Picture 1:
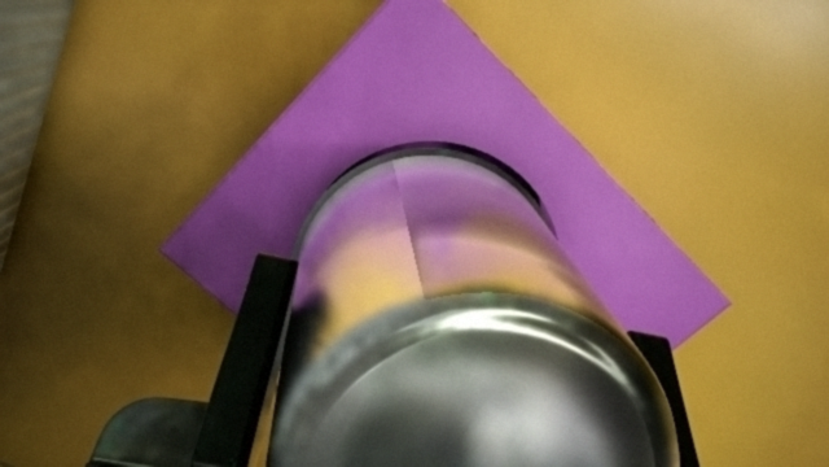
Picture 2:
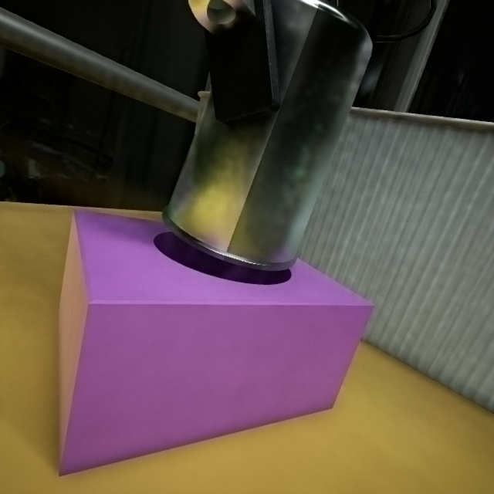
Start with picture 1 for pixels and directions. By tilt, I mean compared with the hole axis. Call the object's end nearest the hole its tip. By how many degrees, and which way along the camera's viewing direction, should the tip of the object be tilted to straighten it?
7° toward the camera
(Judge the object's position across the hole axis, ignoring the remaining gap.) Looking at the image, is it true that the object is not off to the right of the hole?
Yes
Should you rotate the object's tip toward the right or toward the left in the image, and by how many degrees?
Toward the right, 5°
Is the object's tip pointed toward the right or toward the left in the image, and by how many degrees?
Toward the left, 5°
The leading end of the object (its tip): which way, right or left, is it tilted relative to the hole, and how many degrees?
Left, 5°
